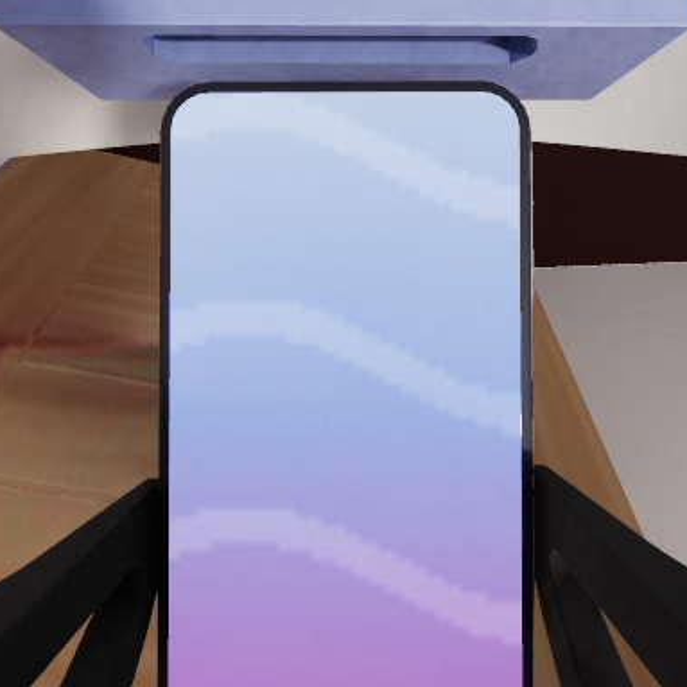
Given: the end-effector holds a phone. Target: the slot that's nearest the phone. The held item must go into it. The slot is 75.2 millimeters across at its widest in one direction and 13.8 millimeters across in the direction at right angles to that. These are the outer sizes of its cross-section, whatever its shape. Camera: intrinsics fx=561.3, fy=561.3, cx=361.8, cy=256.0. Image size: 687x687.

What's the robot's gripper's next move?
It's lined up and straight, so slide it straight in.
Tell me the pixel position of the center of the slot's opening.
[344, 50]
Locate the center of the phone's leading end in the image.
[347, 83]
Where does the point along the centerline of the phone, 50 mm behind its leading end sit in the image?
[345, 344]
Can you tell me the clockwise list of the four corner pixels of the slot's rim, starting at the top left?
[135, 34], [546, 36], [523, 63], [161, 63]
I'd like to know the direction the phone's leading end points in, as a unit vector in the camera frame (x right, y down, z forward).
[0.00, -1.00, 0.02]
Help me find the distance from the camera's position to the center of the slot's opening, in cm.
11.6 cm
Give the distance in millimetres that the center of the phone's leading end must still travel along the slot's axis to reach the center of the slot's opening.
7 mm
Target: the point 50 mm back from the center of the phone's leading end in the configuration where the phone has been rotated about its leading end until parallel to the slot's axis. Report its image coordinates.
[348, 344]
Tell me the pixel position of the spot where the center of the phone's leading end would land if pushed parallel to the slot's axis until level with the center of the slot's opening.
[346, 47]
